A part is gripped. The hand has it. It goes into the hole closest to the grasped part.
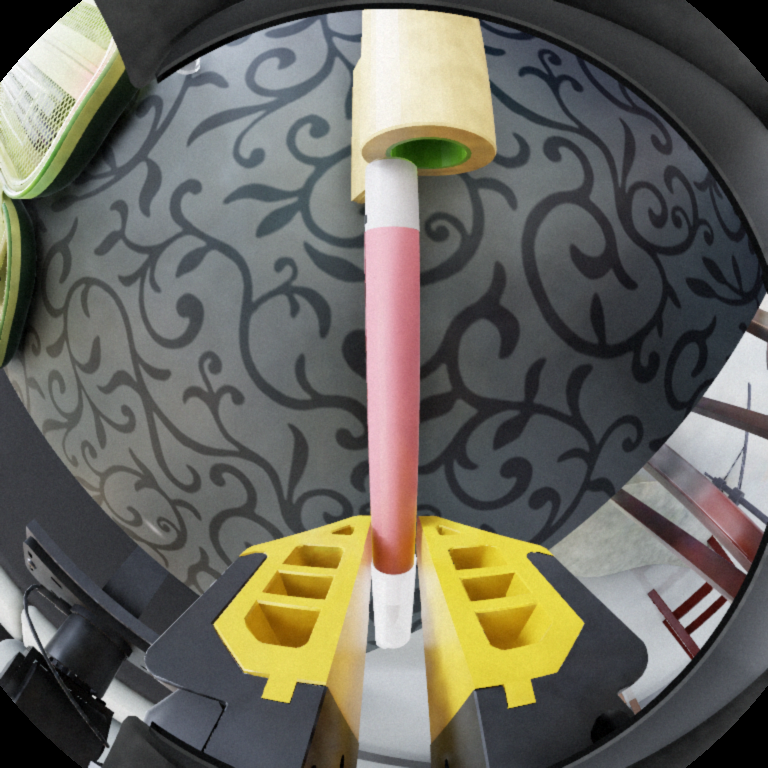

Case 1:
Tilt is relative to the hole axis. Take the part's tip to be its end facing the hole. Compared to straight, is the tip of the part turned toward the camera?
No
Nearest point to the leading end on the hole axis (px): (428,155)
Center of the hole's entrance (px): (428,154)
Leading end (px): (391,164)
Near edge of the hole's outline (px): (430,139)
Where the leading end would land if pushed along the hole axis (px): (391,163)
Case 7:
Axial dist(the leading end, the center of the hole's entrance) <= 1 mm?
Yes
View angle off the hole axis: 66°
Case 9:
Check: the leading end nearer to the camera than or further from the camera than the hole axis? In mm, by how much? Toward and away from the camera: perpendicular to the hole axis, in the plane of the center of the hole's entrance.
Further, 5.2 mm
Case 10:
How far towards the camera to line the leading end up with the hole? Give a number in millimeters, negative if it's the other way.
5.2
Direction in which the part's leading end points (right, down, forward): [-0.01, -0.97, -0.24]
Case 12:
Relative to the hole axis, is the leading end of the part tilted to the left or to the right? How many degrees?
0°
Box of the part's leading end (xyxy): [365, 154, 416, 173]
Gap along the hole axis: 0.3 mm
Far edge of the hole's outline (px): (426,167)
